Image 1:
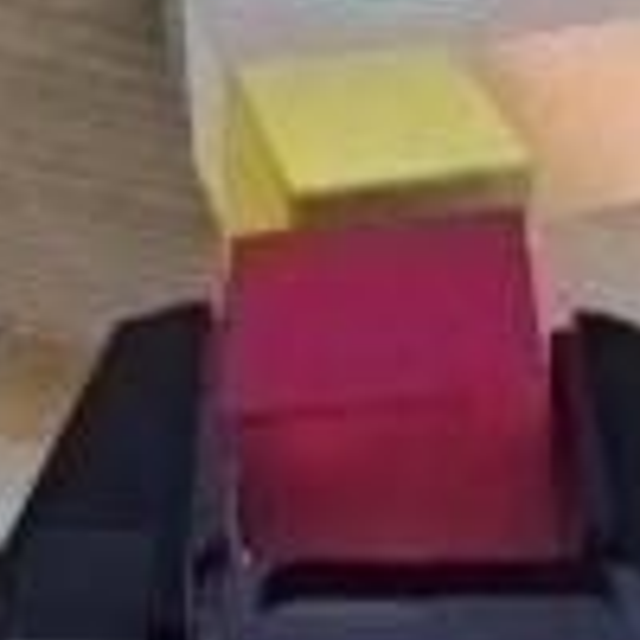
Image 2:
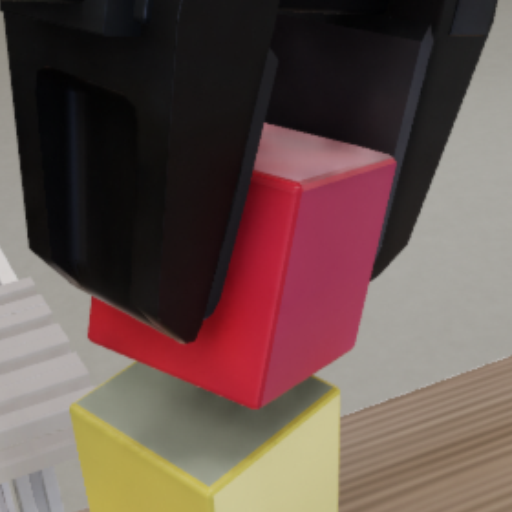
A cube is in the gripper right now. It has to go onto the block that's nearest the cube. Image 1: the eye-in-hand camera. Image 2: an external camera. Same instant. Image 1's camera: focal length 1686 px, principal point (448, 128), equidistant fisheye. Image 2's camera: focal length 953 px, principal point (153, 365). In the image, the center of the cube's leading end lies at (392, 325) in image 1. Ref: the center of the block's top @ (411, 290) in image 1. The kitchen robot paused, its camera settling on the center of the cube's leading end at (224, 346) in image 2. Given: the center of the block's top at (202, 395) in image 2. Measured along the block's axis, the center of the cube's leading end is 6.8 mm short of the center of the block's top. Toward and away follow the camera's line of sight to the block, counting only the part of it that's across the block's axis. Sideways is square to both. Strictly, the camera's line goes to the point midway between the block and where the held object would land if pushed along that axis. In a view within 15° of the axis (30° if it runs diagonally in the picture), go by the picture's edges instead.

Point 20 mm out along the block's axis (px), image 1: (474, 400)
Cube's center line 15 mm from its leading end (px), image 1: (394, 415)
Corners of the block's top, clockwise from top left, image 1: (286, 194), (546, 160), (519, 373), (281, 413)
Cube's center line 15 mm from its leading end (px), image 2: (240, 249)
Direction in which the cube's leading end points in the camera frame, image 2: [-0.12, 0.90, 0.42]
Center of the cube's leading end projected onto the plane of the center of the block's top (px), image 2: (227, 382)
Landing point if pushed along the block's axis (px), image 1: (373, 289)
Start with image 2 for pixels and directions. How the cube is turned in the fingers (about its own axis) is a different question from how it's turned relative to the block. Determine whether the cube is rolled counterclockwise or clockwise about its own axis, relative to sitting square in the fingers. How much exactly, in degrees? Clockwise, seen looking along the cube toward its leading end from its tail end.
9 degrees counterclockwise
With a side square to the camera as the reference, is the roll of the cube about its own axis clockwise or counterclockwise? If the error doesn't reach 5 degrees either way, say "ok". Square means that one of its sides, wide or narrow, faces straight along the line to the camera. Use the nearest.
Clockwise
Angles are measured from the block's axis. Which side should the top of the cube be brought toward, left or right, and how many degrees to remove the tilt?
Left, 13°
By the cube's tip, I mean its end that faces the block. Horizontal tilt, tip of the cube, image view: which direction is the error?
Left
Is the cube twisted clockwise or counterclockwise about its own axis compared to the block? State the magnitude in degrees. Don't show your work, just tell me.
10 degrees counterclockwise
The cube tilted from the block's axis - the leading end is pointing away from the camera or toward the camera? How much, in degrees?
13 degrees toward
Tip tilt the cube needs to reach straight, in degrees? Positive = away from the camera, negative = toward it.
+13°
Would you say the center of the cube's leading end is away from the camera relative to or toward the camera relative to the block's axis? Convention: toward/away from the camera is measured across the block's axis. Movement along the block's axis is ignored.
Away
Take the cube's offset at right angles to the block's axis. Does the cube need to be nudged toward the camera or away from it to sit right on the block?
Toward it
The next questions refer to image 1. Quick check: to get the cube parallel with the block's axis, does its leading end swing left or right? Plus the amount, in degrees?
16 degrees left
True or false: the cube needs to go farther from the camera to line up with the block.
True
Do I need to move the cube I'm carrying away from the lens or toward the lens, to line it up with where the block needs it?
I need to move it away from the lens.
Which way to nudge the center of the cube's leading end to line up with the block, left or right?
Right
